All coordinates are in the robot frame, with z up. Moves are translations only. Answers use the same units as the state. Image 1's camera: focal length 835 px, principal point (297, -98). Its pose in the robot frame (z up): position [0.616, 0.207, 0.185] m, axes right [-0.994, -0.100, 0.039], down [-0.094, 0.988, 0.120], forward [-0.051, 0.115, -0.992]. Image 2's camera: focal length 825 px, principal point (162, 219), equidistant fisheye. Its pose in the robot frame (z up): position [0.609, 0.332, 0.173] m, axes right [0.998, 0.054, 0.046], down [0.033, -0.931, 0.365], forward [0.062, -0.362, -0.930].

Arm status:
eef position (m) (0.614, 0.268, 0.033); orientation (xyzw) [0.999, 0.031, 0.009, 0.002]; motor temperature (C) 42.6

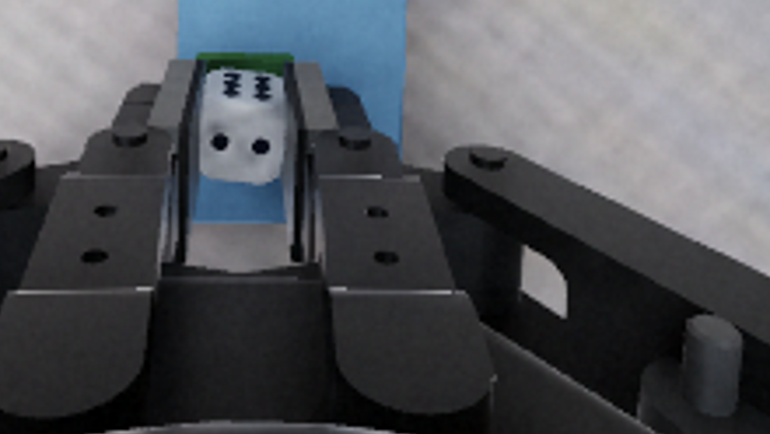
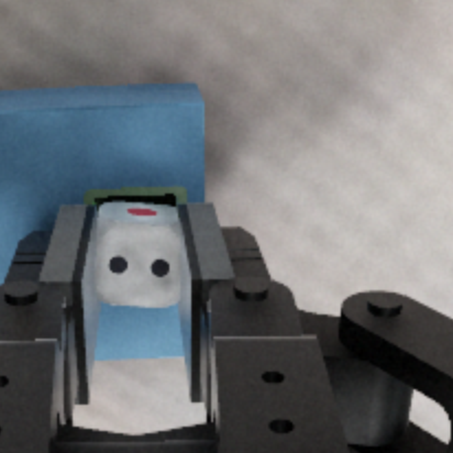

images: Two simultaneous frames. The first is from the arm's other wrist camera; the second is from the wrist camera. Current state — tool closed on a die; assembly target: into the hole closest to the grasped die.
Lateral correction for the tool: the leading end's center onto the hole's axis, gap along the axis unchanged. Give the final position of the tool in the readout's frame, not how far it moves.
(0.614, 0.268, 0.033)
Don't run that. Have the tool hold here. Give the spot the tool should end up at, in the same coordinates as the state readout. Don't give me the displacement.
(0.614, 0.268, 0.033)
